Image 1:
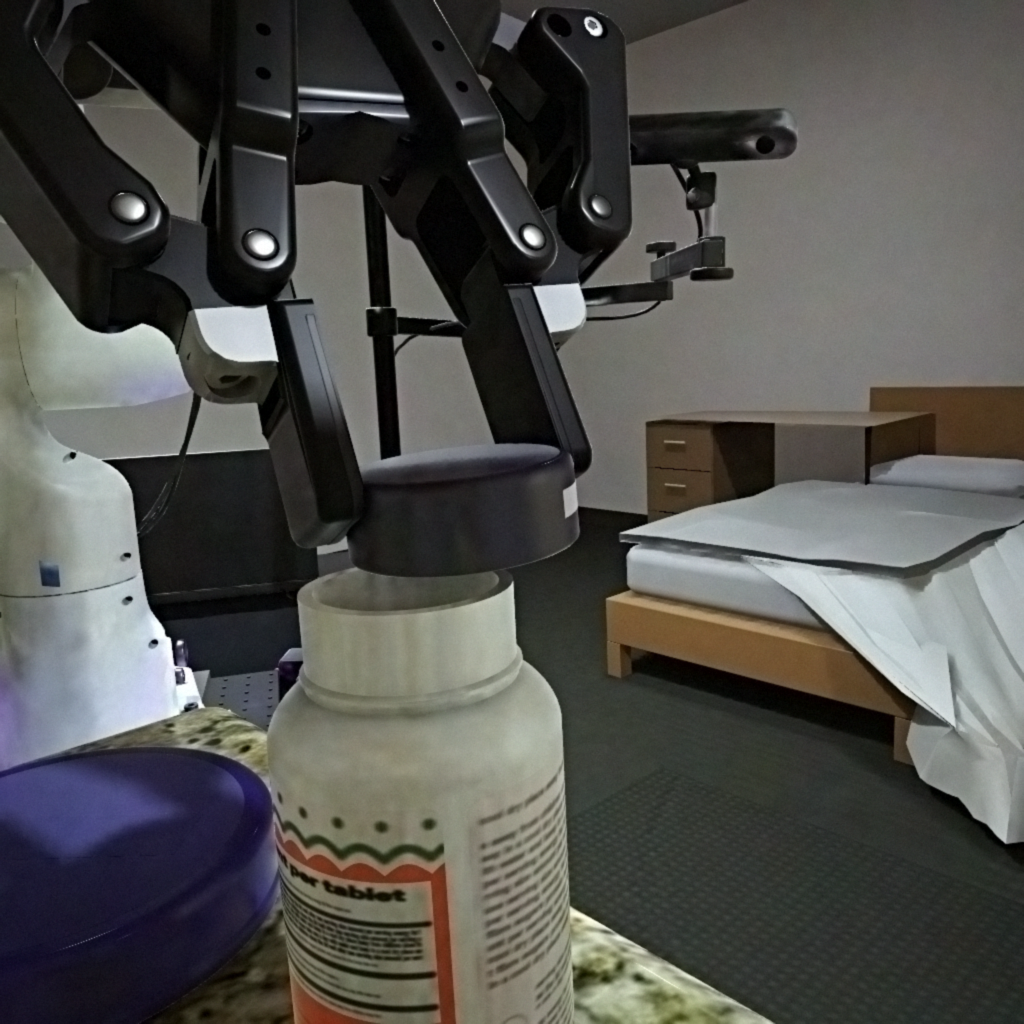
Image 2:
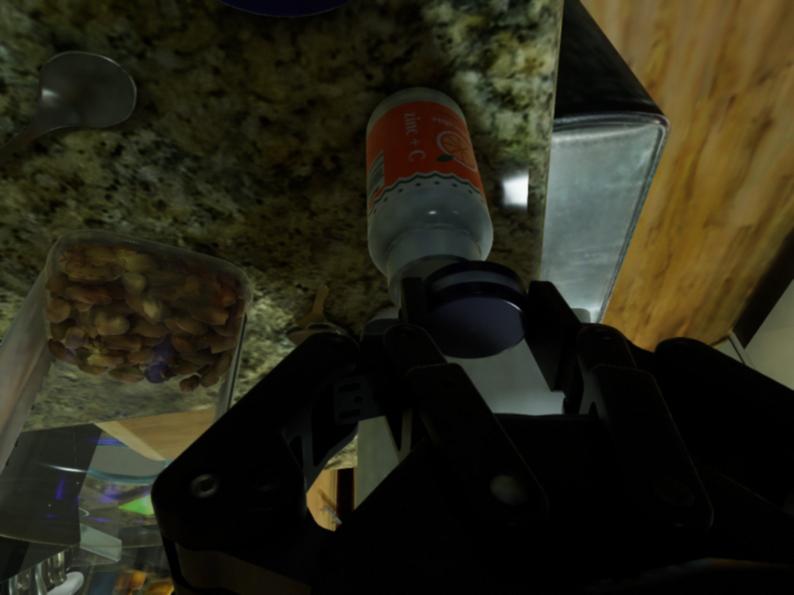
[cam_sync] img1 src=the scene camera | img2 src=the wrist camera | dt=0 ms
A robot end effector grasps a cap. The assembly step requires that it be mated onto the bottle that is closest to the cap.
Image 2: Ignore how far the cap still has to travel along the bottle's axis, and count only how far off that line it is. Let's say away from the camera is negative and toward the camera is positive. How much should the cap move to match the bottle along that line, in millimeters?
+2 mm
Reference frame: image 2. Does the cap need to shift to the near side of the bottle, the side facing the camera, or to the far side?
near
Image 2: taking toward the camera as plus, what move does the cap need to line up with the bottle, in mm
+2 mm
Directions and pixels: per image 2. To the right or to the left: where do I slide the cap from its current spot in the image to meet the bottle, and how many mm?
To the left, 12 mm
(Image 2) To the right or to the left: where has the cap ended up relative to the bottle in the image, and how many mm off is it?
To the right, 12 mm
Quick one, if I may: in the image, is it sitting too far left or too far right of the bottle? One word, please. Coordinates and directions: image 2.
right
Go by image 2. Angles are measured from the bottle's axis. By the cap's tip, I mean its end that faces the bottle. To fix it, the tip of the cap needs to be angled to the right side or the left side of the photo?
It needs to be angled to the left side.
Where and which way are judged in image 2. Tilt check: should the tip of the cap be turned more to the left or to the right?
left
